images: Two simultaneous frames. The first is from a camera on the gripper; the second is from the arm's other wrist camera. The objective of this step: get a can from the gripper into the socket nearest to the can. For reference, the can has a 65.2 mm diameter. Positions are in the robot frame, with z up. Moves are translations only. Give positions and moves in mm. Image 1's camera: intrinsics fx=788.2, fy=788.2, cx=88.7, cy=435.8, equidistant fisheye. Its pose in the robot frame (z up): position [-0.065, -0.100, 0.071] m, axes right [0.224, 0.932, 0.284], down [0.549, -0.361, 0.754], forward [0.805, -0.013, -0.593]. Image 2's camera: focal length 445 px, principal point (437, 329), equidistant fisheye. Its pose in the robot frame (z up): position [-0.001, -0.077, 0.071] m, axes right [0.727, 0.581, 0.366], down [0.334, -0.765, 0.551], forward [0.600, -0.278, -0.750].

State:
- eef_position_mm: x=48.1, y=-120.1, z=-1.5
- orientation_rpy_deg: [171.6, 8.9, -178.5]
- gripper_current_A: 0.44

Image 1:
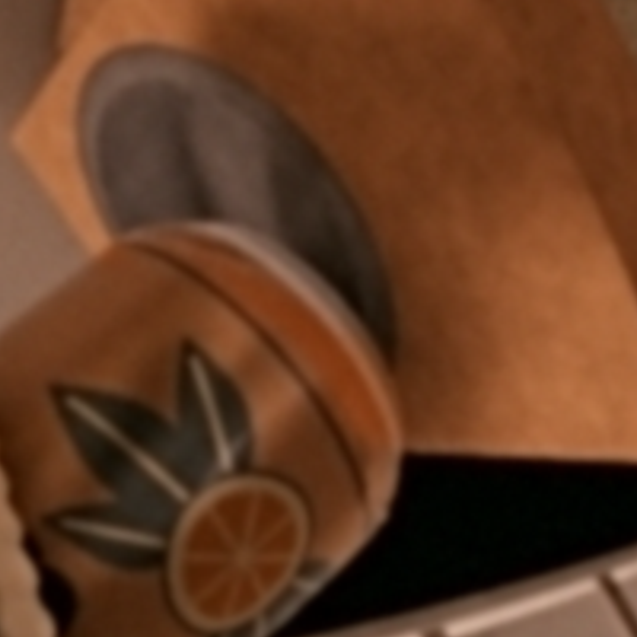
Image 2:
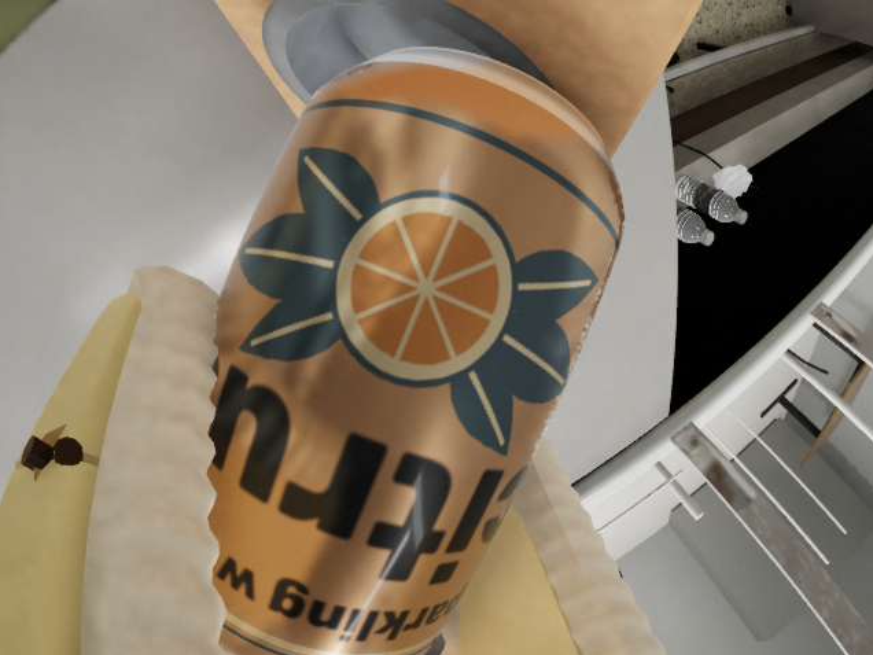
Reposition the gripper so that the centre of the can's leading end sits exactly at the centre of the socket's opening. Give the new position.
x=39.9, y=-123.5, z=-23.3
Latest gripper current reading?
0.44 A
